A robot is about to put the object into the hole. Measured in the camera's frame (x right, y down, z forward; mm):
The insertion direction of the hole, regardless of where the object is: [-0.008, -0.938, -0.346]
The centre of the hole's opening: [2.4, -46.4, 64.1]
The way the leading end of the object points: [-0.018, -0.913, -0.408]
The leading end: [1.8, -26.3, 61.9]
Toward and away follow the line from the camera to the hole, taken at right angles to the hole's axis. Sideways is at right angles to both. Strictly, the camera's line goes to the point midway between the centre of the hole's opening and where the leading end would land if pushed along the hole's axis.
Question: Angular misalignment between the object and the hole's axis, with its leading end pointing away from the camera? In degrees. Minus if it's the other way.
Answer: -4
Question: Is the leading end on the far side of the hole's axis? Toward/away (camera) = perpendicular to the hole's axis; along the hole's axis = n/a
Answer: no
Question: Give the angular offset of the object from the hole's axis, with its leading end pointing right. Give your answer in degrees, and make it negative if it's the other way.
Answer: 0
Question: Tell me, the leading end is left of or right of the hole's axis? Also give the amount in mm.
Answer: left, 0.5 mm
